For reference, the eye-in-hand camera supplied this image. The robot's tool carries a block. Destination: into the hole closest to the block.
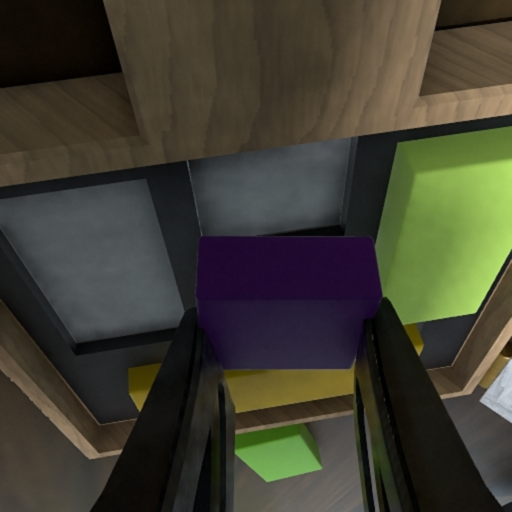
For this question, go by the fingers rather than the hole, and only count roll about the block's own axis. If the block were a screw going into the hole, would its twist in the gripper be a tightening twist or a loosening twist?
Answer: It would be a tightening twist of 8 degrees.

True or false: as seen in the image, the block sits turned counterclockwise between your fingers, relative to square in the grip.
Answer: False

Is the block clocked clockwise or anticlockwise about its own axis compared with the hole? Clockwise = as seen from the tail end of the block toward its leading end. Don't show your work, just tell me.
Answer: Clockwise

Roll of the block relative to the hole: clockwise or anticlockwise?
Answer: Clockwise

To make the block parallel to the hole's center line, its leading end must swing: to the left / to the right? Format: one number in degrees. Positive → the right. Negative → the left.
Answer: -8

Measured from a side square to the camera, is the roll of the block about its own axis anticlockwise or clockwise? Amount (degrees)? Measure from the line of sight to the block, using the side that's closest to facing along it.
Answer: 5° clockwise

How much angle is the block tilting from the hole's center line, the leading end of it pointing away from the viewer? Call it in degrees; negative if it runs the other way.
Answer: -1

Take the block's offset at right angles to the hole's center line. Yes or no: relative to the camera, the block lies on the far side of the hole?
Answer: Yes

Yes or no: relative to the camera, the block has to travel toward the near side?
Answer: Yes
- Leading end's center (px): [280, 280]
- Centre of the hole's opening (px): [274, 200]
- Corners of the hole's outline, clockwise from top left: [184, 154], [359, 129], [344, 237], [205, 258]
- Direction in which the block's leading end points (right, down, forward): [-0.02, -0.83, 0.56]
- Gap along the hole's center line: 1.67 cm
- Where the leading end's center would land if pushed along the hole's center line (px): [264, 208]
